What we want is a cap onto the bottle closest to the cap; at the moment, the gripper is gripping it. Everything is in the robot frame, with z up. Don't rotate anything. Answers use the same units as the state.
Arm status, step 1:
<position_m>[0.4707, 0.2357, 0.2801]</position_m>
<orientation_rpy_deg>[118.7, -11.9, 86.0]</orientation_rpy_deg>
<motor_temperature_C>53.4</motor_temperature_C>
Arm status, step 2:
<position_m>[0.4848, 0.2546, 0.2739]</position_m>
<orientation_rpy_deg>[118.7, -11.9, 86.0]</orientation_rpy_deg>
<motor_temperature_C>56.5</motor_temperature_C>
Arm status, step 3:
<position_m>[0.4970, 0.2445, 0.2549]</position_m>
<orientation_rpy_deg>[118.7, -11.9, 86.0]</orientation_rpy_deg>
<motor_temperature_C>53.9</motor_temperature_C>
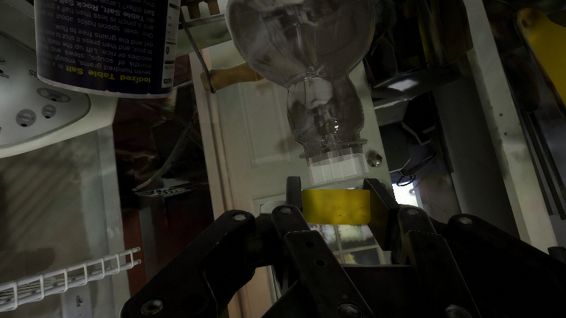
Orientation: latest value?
[118.7, -11.9, 86.0]

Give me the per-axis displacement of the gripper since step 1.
[0.0263, 0.0088, -0.0252]

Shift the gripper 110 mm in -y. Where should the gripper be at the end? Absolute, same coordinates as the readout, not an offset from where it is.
[0.4970, 0.1345, 0.2549]
